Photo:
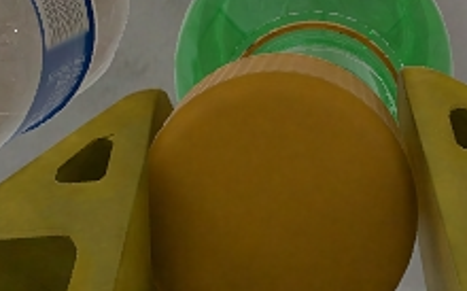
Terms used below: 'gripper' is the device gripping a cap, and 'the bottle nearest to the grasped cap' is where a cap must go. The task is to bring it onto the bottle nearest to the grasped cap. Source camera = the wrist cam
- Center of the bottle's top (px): (313, 136)
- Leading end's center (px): (281, 180)
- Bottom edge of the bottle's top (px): (313, 223)
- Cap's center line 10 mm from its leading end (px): (276, 208)
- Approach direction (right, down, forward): [0.01, -0.03, 1.00]
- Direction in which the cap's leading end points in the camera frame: [0.02, -0.01, 1.00]
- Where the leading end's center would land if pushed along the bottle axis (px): (287, 133)
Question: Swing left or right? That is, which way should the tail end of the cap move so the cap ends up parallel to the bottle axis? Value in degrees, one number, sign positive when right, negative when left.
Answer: 0.8
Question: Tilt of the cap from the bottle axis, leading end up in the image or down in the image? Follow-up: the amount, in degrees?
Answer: Down, 1.1 deg
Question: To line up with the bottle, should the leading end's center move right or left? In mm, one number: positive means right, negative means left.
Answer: 4
